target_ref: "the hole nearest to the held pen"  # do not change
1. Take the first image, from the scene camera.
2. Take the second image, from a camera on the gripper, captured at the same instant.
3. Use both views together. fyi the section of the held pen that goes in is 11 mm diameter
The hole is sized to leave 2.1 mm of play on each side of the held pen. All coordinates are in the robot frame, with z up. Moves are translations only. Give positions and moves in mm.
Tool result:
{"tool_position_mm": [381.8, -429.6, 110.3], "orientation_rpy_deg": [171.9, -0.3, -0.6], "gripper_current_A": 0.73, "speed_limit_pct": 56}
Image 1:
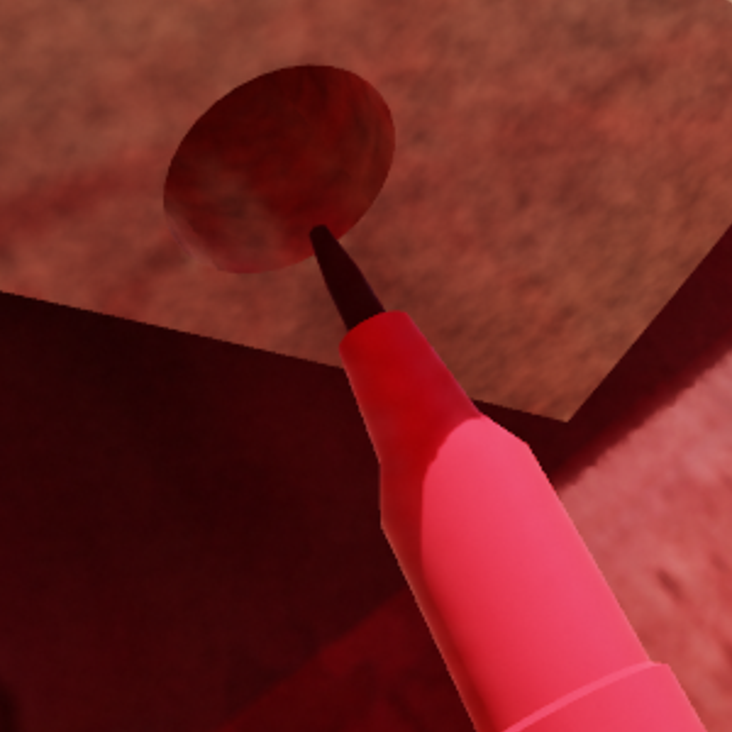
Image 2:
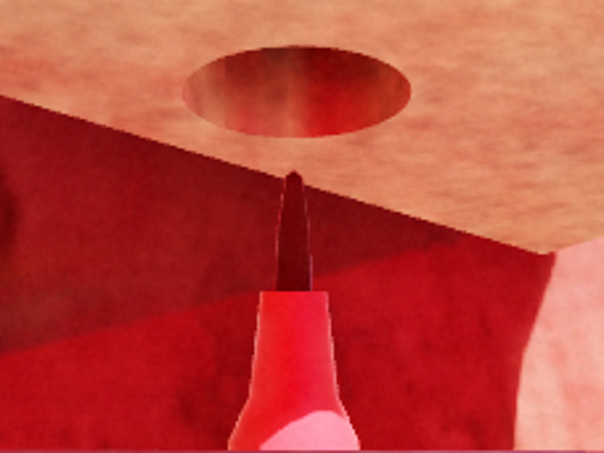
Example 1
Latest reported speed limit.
56%
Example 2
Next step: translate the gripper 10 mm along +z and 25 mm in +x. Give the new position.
[406.8, -429.6, 120.3]
